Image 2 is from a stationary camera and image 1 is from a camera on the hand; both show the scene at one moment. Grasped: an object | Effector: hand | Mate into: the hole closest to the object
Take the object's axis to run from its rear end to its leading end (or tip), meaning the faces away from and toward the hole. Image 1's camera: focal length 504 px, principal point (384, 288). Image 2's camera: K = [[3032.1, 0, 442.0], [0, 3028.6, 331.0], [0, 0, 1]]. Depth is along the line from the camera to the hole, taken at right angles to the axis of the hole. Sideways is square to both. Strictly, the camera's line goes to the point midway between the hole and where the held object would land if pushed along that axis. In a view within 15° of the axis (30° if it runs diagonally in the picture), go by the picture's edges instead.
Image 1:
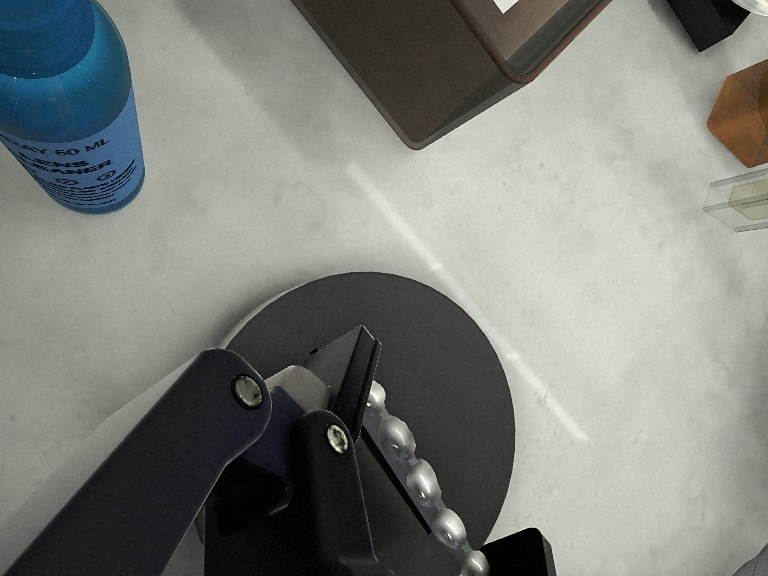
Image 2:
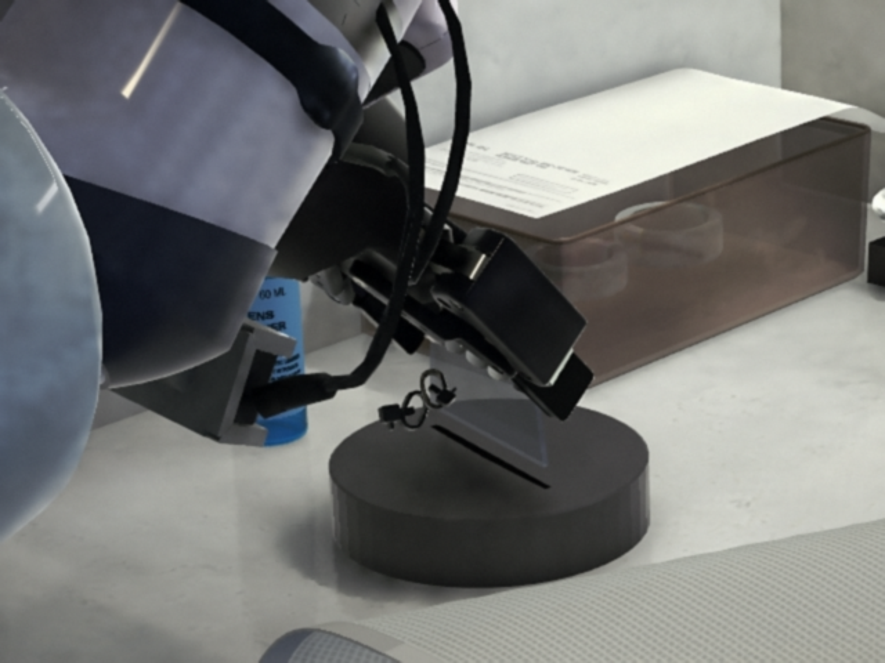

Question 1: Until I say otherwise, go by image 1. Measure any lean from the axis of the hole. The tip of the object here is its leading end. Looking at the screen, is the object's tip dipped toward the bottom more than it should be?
No
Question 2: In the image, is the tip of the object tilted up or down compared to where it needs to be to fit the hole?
up
